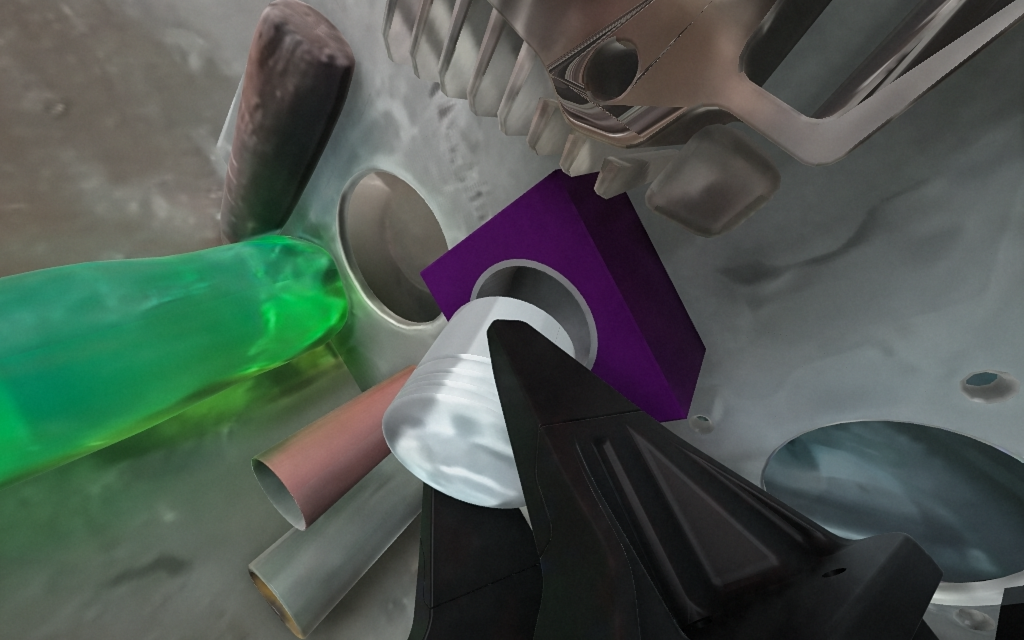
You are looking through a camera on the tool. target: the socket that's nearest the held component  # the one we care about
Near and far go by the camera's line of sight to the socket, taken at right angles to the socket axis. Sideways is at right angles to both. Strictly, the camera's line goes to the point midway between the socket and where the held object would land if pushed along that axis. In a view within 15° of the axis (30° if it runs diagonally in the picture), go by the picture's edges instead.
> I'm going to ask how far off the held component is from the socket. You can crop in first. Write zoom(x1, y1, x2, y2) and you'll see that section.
zoom(330, 220, 640, 530)
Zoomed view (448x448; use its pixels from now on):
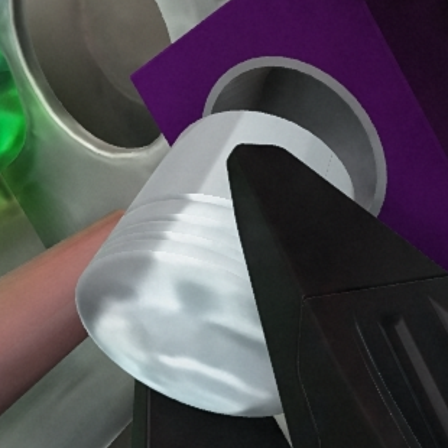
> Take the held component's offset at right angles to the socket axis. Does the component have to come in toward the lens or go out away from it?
in
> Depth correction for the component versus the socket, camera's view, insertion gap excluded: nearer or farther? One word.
nearer
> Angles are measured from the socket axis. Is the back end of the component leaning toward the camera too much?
Yes
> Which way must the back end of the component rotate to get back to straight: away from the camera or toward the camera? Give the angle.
Away from the camera, 3.3°
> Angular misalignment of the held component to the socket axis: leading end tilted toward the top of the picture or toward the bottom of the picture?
Up
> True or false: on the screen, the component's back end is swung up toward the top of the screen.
False
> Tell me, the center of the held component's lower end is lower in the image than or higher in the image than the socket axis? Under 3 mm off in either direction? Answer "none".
none
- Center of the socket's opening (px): (285, 159)
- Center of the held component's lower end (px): (259, 190)
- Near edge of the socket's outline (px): (349, 105)
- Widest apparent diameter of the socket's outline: 193 px
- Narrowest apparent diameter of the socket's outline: 149 px
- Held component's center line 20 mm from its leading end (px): (232, 253)
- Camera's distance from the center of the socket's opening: 12.7 cm
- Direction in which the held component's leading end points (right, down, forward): [0.27, -0.57, 0.77]
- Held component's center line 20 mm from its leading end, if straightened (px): (207, 234)
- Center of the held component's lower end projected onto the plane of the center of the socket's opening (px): (279, 174)
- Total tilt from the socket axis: 18.3 degrees
